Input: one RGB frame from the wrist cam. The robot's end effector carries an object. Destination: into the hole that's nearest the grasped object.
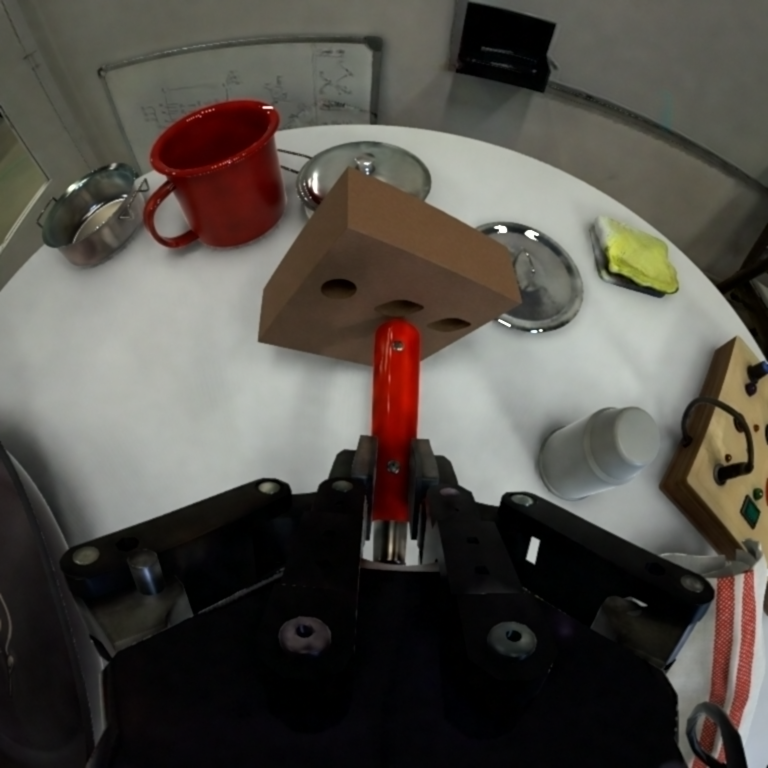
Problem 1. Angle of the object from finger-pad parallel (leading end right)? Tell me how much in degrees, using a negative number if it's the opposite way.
-1
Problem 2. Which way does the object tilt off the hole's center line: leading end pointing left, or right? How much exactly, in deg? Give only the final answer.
right, 5°
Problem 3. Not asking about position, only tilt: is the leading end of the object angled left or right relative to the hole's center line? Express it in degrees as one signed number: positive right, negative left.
5
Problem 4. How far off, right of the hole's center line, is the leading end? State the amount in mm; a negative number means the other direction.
-0.8
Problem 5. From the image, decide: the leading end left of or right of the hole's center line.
left
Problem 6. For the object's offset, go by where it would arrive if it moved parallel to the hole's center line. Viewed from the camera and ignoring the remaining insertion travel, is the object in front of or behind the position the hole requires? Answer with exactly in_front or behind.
behind
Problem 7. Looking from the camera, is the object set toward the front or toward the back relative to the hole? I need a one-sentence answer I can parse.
It is set toward the back.
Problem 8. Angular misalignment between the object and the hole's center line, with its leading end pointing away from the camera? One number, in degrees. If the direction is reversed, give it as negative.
6
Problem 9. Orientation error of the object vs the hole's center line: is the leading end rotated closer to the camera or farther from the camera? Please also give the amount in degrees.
farther, 6°
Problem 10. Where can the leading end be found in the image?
(398, 321)
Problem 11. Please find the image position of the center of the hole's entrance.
(399, 308)
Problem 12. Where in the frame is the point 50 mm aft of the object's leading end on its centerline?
(394, 427)
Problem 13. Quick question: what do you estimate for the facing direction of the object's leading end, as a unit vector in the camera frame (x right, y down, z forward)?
[0.05, -0.89, 0.45]
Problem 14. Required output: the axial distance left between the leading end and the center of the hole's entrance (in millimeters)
1.4 mm
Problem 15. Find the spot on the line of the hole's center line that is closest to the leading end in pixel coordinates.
(399, 311)
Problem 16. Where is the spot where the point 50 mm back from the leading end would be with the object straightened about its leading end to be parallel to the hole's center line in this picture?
(406, 431)
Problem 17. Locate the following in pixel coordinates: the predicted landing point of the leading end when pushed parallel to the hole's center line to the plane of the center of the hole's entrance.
(398, 318)
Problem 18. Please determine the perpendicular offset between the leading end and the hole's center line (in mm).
8.8 mm
